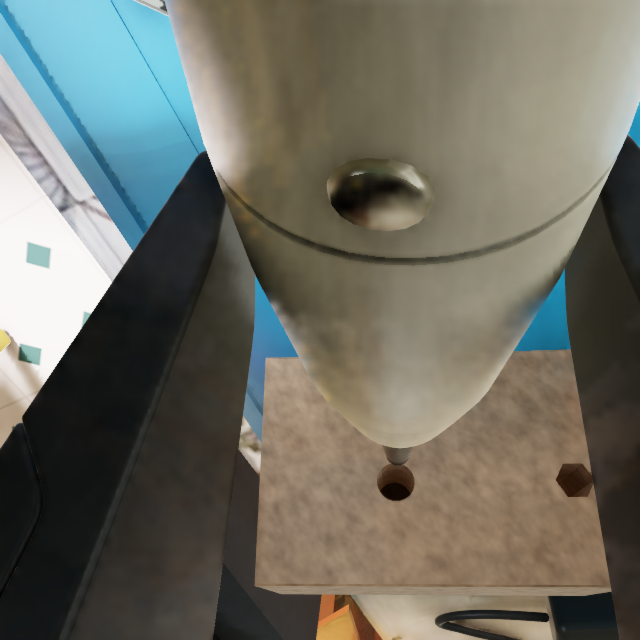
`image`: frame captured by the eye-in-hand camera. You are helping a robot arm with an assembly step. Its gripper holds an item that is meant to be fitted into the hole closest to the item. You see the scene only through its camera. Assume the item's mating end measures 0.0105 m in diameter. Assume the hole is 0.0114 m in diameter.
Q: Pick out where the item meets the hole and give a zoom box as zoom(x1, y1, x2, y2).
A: zoom(340, 400, 470, 530)
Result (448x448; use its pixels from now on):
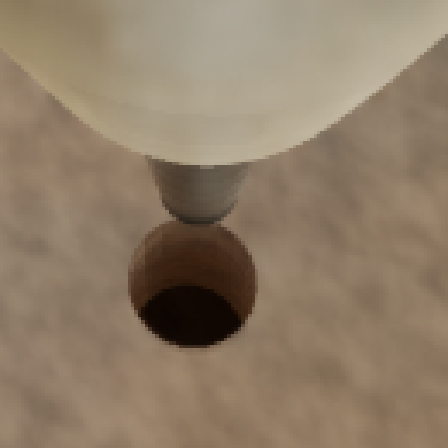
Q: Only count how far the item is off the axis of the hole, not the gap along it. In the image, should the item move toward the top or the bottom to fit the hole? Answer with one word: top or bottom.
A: bottom
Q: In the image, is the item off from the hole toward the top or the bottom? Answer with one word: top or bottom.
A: top
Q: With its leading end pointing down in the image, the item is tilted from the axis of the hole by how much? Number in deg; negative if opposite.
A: -0.4
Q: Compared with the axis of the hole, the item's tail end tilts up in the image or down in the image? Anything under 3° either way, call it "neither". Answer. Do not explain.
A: neither
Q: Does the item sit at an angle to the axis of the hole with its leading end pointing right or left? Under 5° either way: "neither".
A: neither
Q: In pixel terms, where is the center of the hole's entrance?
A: (192, 281)
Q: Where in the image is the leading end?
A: (198, 185)
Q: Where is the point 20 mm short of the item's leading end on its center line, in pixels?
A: (200, 118)
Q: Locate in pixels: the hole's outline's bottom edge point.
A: (195, 348)
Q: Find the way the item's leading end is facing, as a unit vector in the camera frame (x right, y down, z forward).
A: [0.10, 0.42, 0.90]
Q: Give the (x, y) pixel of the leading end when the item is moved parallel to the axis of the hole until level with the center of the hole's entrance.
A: (194, 257)
